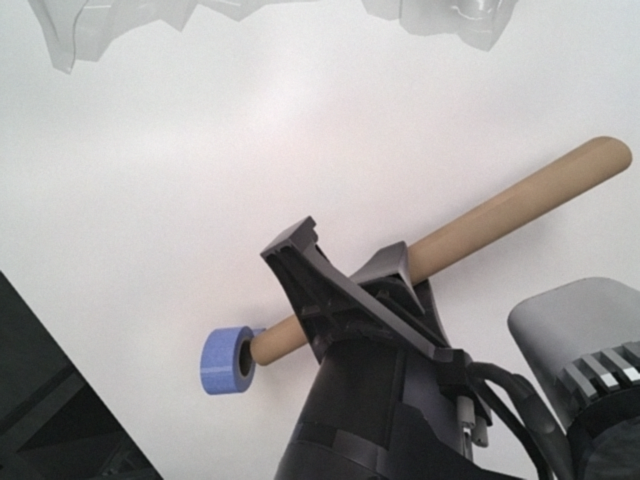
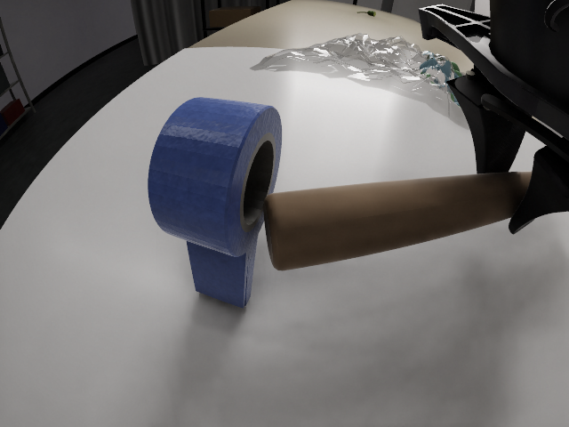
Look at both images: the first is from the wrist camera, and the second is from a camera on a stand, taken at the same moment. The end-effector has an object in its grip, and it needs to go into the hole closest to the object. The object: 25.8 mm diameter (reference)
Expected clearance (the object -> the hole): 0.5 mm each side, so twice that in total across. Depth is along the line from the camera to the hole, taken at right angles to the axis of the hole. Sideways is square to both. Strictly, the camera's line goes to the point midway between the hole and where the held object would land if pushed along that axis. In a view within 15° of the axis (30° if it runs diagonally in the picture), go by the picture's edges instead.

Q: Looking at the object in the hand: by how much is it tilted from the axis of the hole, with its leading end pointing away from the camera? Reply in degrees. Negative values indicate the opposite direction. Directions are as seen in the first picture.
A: 20
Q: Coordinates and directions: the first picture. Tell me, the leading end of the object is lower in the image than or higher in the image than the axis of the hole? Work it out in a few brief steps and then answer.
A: Leading end at (259, 351), hole at (246, 357)
Gap along the axis ≈ 5.3 mm
Pushed straight in, it lands at (253, 352)
Its miss has a component of 4.4 px up in the image
Scale that way ≈ 1.33 px/mm
Offset = 4.4 / 1.33 = 3.3 mm
So: higher
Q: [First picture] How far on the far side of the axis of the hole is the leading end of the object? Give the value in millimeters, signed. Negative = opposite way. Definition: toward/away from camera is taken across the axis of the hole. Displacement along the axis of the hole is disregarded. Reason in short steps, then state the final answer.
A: The first picture: leading end at (259, 351), hole at (246, 357)
The second picture: leading end at (267, 233), hole at (260, 183)
Let g be the gap along the axis, d the offset away from the first picture's camera, and s the offset downward in the first picture
s ≈ -3.3 mm
In the first picture it looks 10.8 mm out along the axis: 0.93 g + 0.37 d = 10.8
In the second picture it looks 15.5 mm across the axis (down is positive): 1.0 d + 0.06 s = 15.5
Solving: g = 5.4 mm, d = 15.7 mm
So: 15.7
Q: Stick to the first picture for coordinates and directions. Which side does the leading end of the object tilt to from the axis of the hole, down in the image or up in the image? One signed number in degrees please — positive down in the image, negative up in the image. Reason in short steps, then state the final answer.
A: Leading end at (259, 351)
50 mm back along its center line: (306, 325)
If it were straight, that would be at (316, 346)
The difference has a component of 21.3 px up in the image
At about 1.29 px/mm, that's 21.3 / 1.29 = 16.5 mm
Its rear end leans asin(16.5 / 50) = 19° that way, so its leading end points down in the image
So: 19
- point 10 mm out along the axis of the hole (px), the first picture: (258, 356)
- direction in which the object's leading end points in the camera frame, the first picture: [-0.82, 0.53, 0.22]
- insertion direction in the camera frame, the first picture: [-0.99, 0.12, 0.07]
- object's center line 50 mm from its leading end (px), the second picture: (397, 214)
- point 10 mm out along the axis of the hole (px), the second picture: (291, 190)
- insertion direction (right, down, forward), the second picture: [-0.96, -0.25, 0.14]
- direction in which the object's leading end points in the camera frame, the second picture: [-0.98, 0.13, -0.15]
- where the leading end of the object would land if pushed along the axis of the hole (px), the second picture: (252, 229)
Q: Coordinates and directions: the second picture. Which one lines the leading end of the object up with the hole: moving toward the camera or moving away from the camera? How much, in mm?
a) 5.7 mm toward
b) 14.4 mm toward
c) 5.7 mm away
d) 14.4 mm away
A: a
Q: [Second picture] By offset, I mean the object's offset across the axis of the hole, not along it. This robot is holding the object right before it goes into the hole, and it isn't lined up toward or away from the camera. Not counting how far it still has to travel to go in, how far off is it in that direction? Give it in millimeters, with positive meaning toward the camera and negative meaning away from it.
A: -5.7 mm
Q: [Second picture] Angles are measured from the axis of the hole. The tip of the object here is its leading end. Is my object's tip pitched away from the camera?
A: No.
